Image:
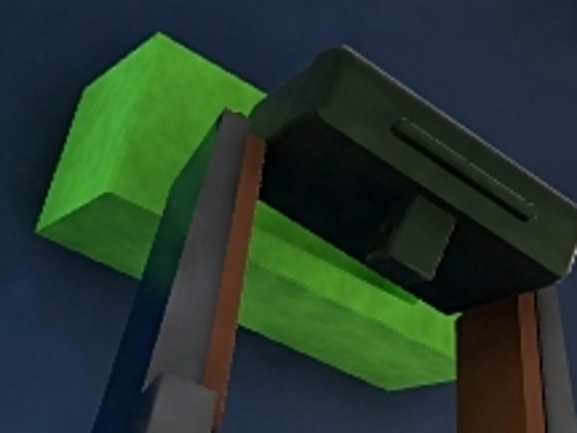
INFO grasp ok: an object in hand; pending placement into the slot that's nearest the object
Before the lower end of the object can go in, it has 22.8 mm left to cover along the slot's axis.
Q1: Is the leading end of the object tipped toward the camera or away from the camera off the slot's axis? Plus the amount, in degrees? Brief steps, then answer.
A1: If it were straight, the object would be seen about 40° from end-on
It's seen about 30° from end-on
Its tail end leans 40 - 30 = 10° toward the camera, so its leading end points away from the camera
Final answer: away, 10°

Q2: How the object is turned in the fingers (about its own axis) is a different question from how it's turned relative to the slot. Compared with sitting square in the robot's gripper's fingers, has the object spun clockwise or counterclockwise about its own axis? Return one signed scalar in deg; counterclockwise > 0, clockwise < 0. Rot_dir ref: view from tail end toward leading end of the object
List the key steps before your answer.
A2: Across its leading end, its midline runs from [236, 137] to [463, 282]
Square in the fingers, that would run from [229, 152] to [468, 268]
So it's rolled about 7° clockwise
Final answer: -7

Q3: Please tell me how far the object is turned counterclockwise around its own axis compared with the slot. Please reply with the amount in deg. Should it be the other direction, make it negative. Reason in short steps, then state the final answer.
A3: Across its leading end, its midline runs from [236, 137] to [463, 282]
Matched to the slot, that would run from [228, 157] to [469, 264]
So it's rolled about 9° clockwise
Final answer: -9

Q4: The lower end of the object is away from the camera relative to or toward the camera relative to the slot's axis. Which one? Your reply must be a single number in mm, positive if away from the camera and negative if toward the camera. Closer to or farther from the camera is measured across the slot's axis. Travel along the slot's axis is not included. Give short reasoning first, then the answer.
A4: Leading end at [354, 213], slot at [327, 211]
Gap along the axis ≈ 22.8 mm
Pushed straight in, it lands at [272, 244]
Its miss has a component of 63.4 px toward the camera
Scale that way ≈ 4.68 px/mm
Offset = 63.4 / 4.68 = 13.5 mm
Final answer: -13.5
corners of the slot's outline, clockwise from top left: [229, 106], [435, 221], [417, 307], [202, 199]
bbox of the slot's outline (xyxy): [202, 106, 435, 307]
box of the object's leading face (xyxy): [216, 100, 478, 319]
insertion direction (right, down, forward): [-0.60, 0.19, 0.77]
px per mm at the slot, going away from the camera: 4.5
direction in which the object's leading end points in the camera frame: [-0.45, 0.17, 0.87]
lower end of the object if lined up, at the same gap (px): [411, 178]
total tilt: 10°
